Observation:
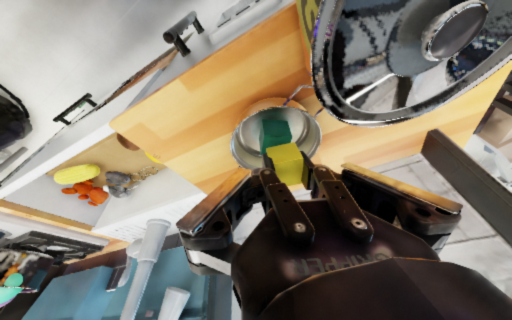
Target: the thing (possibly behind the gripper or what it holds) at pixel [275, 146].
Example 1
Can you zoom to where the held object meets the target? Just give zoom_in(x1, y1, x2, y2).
zoom_in(220, 110, 320, 210)
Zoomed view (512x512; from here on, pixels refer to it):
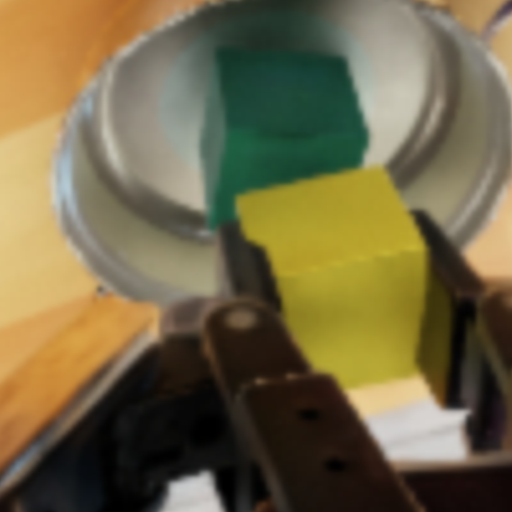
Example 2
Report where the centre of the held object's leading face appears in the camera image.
(317,239)
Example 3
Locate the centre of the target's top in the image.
(286,189)
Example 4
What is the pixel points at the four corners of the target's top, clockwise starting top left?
(226,131), (373,138), (338,239), (207,235)
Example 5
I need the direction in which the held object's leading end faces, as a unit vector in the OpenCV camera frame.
[-0.07, -0.56, 0.83]
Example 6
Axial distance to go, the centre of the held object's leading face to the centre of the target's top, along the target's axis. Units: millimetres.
13.6 mm
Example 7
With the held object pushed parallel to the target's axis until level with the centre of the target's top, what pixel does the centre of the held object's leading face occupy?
(306,193)
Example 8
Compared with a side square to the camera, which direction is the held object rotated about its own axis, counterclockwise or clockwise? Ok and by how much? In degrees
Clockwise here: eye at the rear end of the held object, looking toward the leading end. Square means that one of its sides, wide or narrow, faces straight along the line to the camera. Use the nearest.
clockwise, 9°
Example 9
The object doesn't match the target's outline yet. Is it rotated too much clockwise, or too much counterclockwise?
It's rotated too much counterclockwise.
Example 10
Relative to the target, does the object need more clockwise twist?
Yes.
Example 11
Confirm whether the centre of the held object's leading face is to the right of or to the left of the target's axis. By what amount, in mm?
right, 4.1 mm
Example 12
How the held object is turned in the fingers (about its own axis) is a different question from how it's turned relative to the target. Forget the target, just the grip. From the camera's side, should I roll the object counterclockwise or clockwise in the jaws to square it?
clockwise
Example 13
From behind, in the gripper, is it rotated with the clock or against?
against
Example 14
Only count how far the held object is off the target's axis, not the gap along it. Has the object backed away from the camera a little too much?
Yes
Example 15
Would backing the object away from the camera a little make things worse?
Yes
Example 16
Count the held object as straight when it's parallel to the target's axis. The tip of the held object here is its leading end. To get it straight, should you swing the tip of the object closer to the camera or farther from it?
closer
